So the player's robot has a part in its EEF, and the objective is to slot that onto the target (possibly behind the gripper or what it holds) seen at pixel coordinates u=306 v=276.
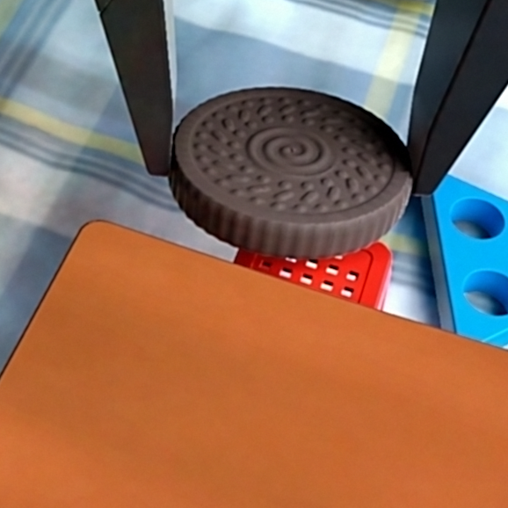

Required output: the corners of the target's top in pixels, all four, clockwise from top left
(256, 201), (398, 244), (363, 361), (210, 311)

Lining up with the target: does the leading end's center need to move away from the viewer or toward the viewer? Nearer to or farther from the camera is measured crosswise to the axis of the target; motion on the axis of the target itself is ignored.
toward

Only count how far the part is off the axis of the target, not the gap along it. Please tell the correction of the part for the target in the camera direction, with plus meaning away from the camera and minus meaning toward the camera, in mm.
-15.6 mm

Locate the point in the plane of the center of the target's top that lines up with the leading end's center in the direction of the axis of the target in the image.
(281, 207)

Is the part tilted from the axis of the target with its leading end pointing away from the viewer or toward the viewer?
toward

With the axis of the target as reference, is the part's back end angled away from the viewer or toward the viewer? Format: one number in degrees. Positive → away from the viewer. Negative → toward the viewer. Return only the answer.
11

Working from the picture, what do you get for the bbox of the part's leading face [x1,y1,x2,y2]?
[167, 118, 404, 263]

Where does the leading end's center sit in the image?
(285, 185)

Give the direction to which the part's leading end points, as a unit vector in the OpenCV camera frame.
[-0.06, 0.72, 0.69]
